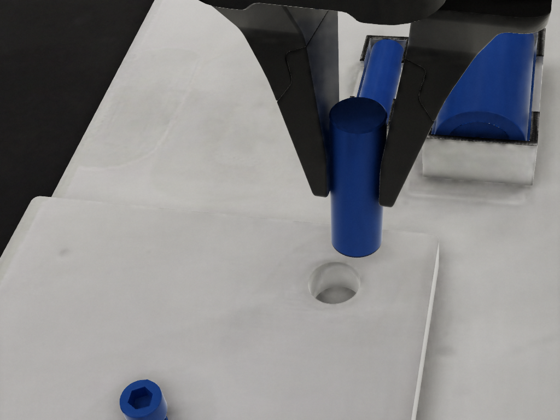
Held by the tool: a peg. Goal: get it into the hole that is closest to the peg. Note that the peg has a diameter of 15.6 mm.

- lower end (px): (356, 239)
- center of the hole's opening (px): (334, 282)
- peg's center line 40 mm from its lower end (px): (357, 139)
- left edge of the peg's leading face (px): (330, 241)
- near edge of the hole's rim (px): (336, 303)
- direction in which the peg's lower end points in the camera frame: [0.05, 0.71, 0.70]
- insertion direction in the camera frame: [0.12, 0.66, 0.74]
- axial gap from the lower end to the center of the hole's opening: 0.0212 m
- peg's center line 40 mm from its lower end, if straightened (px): (347, 146)
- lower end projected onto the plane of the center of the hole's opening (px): (360, 281)

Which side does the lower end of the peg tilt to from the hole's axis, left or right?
left

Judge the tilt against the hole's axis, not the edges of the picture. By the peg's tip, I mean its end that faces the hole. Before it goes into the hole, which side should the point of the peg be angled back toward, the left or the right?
It should be angled back toward the right.

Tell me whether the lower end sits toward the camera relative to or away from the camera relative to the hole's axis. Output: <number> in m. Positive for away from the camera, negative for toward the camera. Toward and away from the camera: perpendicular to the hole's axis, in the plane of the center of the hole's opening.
-0.0009

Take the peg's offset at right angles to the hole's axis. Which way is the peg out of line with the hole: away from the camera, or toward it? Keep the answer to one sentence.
It is out of line toward the camera.

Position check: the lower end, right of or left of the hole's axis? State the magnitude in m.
right, 0.0085 m

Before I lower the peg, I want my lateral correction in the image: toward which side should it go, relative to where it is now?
The left.

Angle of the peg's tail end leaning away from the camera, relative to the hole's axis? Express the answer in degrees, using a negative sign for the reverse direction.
4
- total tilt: 6°
